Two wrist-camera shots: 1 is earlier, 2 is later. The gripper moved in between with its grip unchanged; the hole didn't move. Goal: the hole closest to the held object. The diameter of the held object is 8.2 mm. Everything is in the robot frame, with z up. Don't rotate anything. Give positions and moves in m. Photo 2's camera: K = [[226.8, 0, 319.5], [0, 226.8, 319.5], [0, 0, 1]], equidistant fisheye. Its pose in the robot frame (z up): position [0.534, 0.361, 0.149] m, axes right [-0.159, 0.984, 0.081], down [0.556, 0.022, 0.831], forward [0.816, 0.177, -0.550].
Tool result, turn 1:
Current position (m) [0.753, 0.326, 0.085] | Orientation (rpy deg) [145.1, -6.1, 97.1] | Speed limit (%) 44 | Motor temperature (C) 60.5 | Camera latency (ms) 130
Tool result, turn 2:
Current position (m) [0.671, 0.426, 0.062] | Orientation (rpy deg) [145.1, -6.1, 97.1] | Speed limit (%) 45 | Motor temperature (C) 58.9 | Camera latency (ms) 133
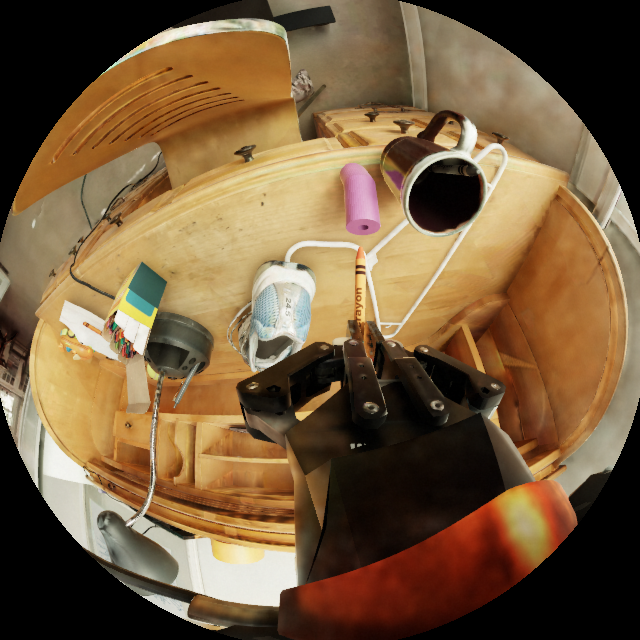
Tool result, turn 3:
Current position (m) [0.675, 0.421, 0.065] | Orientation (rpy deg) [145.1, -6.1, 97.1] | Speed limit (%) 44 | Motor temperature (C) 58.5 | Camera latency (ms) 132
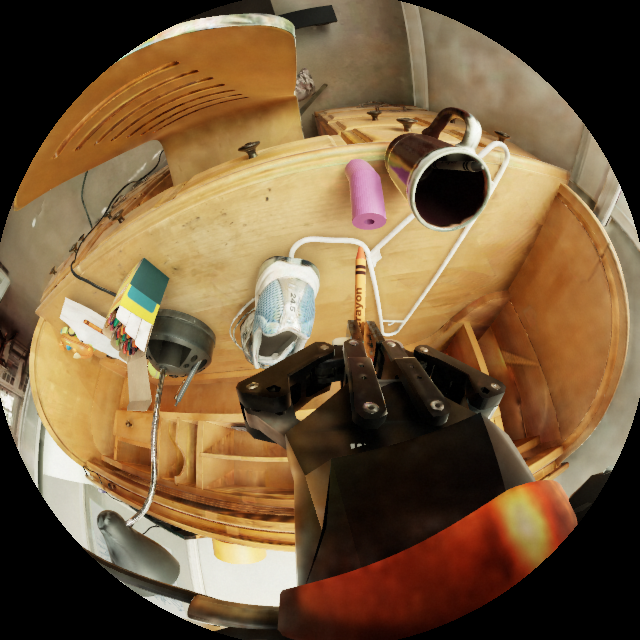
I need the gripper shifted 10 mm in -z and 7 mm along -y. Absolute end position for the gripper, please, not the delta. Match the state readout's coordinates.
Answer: [0.675, 0.414, 0.055]
